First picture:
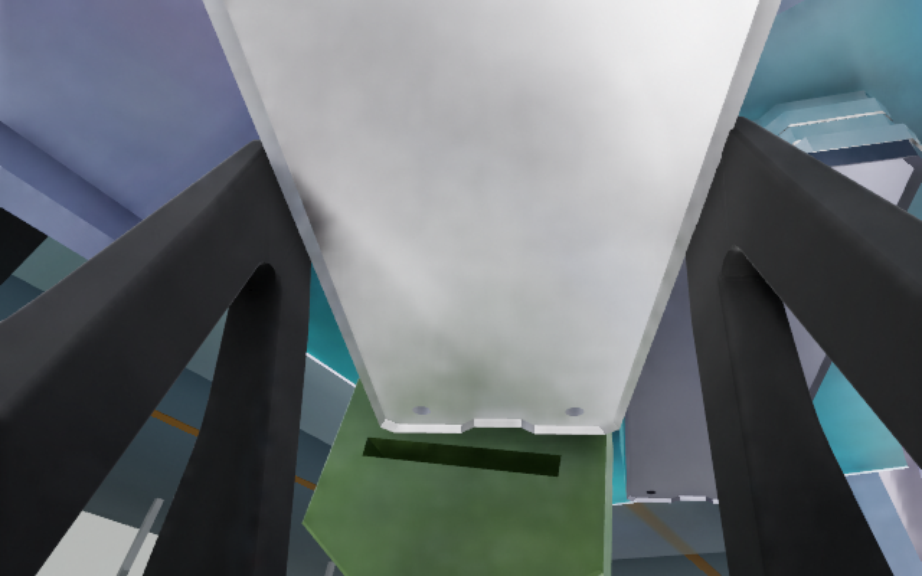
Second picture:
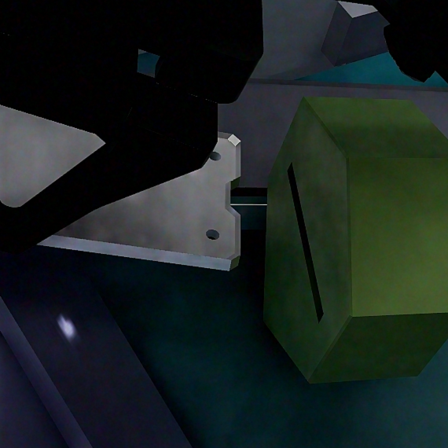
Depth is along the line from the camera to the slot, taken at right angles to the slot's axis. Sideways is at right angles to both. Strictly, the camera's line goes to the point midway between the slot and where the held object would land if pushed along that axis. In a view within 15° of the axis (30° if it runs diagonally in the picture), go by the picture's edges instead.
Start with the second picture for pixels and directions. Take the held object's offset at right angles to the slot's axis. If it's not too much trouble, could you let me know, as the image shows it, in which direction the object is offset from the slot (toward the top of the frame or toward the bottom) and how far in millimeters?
Toward the top of the frame, 12 mm
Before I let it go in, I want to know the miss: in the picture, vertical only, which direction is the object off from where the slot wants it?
Up
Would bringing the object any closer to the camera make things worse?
No
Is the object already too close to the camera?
No
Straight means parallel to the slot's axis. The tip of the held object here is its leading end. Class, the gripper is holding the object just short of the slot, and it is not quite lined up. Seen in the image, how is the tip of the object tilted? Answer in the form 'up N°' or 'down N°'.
down 9°
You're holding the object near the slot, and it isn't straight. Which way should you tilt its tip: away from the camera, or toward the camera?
away
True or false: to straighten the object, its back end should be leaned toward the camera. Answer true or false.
true
